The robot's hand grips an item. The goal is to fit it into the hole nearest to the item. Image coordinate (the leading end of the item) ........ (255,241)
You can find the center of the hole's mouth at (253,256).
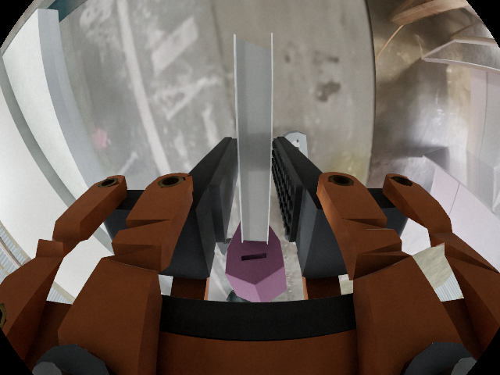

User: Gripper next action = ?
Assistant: Tilt the item's back end 10.1° left, pivoting on its leading end. Turn it 6.7° counterclockwise, as seen from its back end. Move the item 4.1 mm left and 1.0 mm closer to the camera. Then push it straight in.

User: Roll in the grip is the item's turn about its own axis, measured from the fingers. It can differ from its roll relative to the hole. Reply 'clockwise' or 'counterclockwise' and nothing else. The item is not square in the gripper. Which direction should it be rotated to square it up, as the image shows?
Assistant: counterclockwise

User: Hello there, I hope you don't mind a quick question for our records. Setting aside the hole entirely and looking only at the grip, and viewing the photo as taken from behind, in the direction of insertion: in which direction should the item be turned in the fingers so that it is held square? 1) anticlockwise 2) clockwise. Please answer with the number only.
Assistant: 1
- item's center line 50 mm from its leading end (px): (254,182)
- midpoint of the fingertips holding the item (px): (254,156)
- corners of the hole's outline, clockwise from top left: (241,256), (266,252), (266,257), (241,260)
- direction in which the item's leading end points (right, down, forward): [0.02, 0.87, 0.49]
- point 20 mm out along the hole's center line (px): (248,240)
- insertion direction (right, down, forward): [0.19, 0.83, 0.52]
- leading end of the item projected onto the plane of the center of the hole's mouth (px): (258,254)
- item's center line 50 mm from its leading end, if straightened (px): (240,185)
